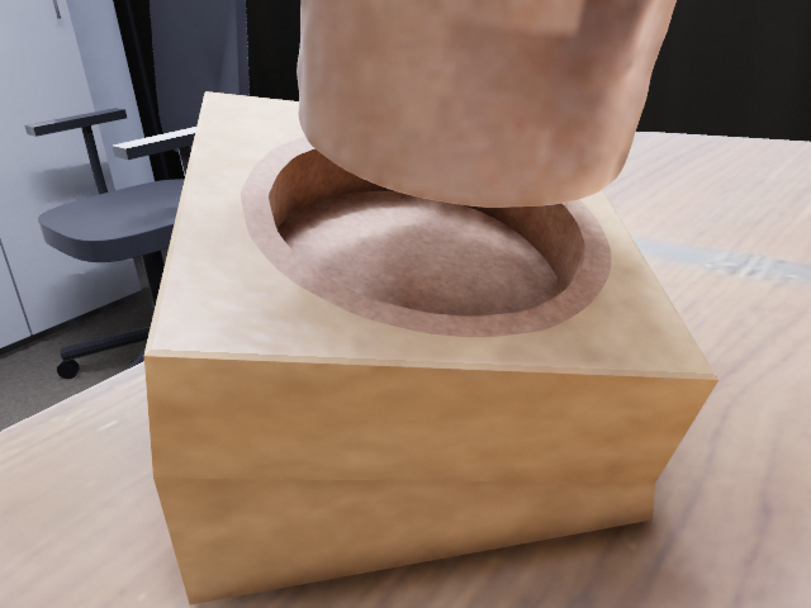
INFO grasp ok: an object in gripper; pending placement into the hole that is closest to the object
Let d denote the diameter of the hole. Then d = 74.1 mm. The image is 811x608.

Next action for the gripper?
Tilt the object's back end 4° right and 3° to the near side, pivoting on its leading end. Shift the object 2.9 mm left and 3.8 mm to the near side. Then push it straight in.
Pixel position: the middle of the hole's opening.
(429, 212)
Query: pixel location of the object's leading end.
(460, 134)
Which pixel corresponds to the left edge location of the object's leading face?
(302, 109)
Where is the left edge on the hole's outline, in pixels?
(274, 177)
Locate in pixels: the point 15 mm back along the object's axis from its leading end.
(471, 66)
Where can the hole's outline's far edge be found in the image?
(446, 143)
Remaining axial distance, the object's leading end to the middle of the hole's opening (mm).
18.8 mm
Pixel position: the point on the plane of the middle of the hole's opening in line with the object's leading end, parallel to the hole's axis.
(443, 206)
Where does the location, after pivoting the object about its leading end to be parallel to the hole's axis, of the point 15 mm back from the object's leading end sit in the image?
(476, 68)
